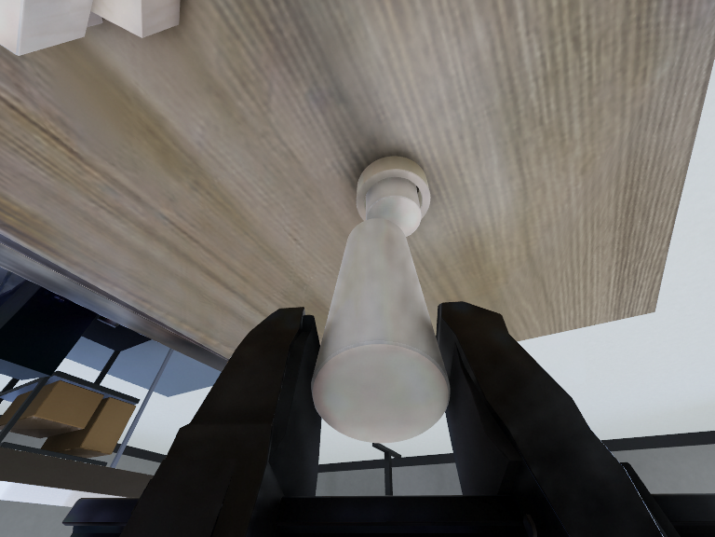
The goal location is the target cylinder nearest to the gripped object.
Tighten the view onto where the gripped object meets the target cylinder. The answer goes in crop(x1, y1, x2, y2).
crop(220, 140, 600, 520)
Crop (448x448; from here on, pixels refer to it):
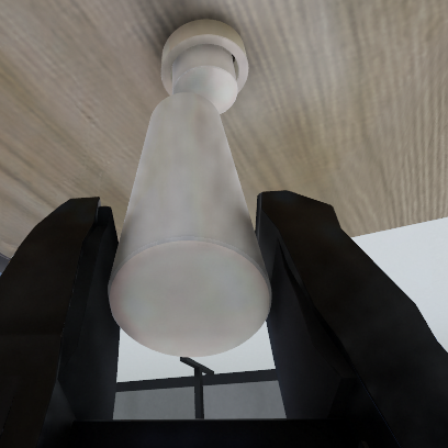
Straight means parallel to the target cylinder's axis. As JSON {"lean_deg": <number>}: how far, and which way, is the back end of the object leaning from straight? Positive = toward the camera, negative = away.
{"lean_deg": 22}
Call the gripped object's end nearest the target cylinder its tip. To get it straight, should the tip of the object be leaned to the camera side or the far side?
Lean it 22° to the camera side.
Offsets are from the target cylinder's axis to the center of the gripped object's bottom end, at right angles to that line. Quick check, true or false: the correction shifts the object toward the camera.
True
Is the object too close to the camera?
No.
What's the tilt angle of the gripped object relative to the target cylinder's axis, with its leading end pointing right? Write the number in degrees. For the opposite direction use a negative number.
-1
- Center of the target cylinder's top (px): (204, 94)
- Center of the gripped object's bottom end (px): (185, 127)
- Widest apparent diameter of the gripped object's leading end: 72 px
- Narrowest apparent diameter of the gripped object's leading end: 67 px
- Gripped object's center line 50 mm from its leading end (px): (186, 189)
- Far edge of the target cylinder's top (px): (205, 119)
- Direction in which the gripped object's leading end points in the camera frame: [0.05, -0.42, 0.91]
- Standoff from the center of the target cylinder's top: 18.0 mm
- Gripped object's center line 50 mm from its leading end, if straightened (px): (187, 235)
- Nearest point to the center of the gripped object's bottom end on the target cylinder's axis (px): (206, 121)
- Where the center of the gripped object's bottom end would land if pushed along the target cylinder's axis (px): (184, 99)
